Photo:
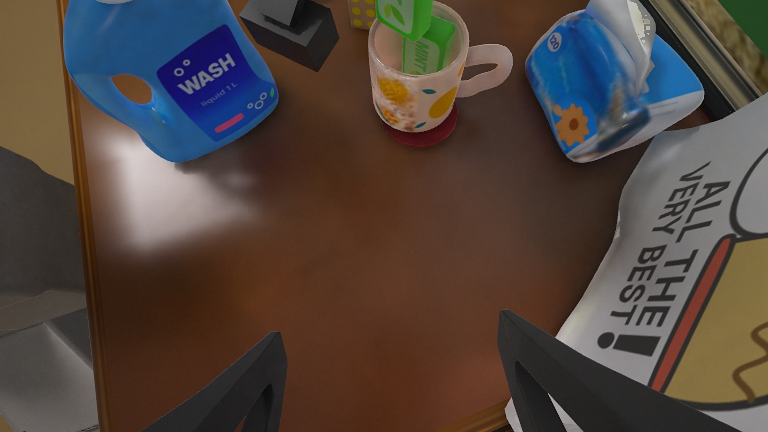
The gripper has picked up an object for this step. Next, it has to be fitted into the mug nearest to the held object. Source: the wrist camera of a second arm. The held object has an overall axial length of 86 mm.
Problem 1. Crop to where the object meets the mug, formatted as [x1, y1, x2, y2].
[290, 0, 510, 220]
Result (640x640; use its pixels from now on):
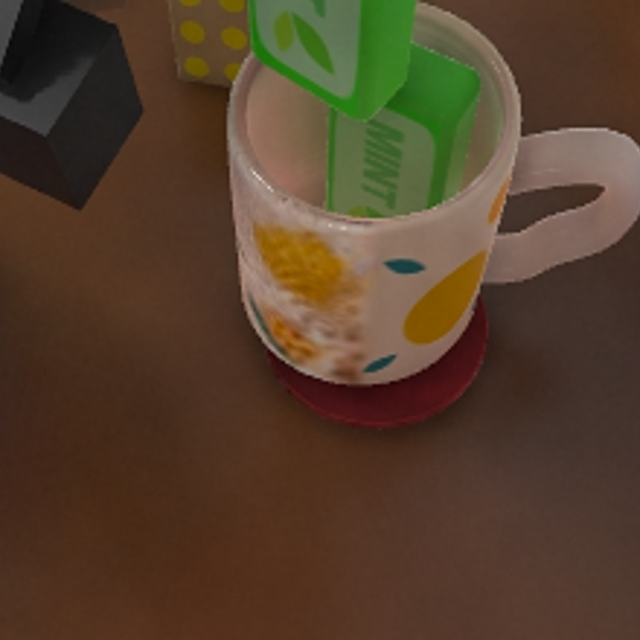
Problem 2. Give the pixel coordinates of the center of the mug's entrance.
(374, 106)
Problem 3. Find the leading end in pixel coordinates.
(327, 72)
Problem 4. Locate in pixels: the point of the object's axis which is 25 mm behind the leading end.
(329, 5)
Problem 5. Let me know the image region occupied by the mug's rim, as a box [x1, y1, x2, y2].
[242, 3, 507, 217]
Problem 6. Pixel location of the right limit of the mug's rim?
(508, 111)
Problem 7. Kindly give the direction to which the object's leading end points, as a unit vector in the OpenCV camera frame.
[0.03, 0.28, 0.96]
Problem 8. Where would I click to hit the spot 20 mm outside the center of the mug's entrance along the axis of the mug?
(379, 54)
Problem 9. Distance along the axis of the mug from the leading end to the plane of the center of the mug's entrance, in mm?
5.4 mm
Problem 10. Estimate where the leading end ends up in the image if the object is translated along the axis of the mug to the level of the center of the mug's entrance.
(327, 86)
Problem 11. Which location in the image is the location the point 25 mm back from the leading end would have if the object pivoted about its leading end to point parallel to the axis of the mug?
(330, 4)
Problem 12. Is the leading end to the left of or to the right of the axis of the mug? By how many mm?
Left, 15.5 mm
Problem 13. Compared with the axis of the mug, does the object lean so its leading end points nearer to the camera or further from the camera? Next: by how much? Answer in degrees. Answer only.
Further, 0.9 deg
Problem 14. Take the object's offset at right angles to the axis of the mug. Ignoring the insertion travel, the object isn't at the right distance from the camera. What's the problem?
It's too far from the camera.
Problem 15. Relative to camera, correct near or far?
Near
